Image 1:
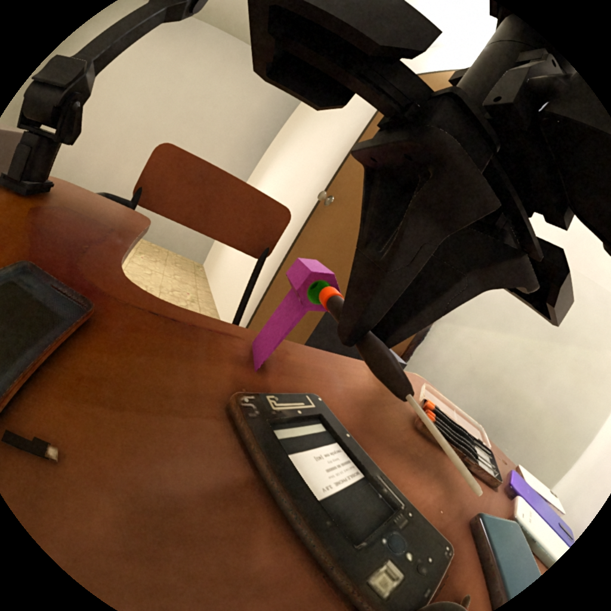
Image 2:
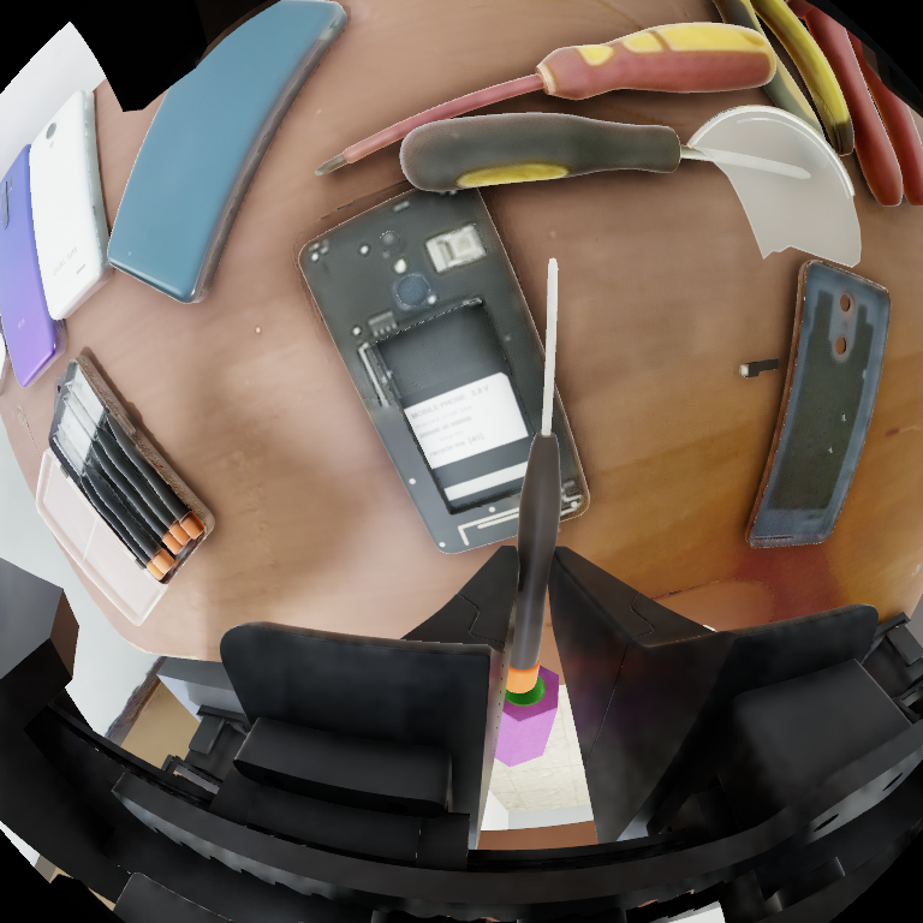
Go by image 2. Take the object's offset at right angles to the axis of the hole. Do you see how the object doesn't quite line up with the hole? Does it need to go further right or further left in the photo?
It needs to go further right.
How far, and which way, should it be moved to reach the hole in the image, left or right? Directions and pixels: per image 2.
2 mm right
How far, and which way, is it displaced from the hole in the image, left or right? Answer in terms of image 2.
2 mm left
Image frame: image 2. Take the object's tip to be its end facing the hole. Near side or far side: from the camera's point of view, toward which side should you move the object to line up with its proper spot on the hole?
Far side
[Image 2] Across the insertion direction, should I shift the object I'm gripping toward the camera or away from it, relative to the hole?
I should shift it away from the camera.
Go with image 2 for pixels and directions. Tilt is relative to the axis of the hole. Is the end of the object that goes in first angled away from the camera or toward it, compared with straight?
toward
